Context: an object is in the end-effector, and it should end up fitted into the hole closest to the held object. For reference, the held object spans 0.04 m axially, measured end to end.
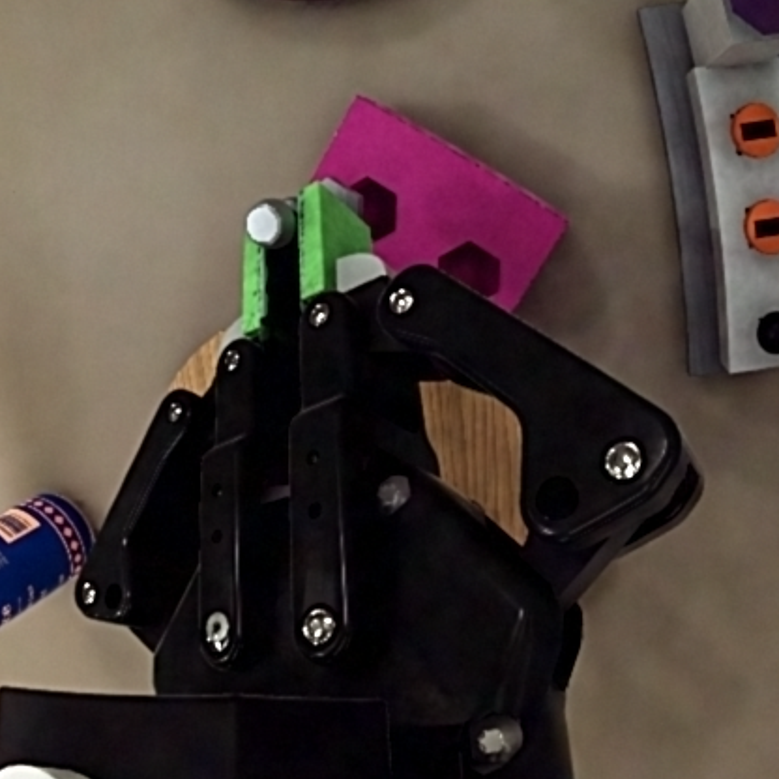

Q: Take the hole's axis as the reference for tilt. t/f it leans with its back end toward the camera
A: false
